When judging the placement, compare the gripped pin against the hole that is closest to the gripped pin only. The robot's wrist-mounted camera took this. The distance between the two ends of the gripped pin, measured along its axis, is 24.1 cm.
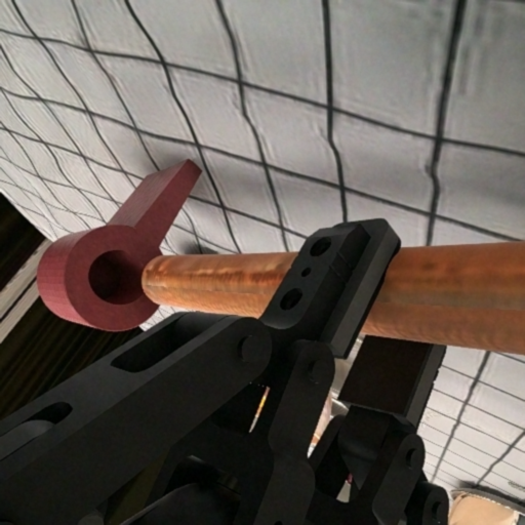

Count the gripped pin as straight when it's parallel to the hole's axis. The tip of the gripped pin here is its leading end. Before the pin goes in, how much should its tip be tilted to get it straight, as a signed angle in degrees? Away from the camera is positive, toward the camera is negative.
+2.8°

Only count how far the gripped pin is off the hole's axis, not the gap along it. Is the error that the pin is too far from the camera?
Yes

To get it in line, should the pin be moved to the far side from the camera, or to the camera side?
To the camera side, 19.2 mm.
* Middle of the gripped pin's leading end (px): (165, 280)
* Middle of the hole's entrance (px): (119, 277)
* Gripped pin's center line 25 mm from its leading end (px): (192, 281)
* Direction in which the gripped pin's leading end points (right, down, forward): [-0.62, 0.00, 0.79]
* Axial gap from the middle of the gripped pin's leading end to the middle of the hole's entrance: 8.3 mm
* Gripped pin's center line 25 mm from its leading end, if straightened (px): (190, 280)
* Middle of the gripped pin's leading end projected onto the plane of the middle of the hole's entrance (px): (158, 280)
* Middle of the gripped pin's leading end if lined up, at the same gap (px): (125, 277)
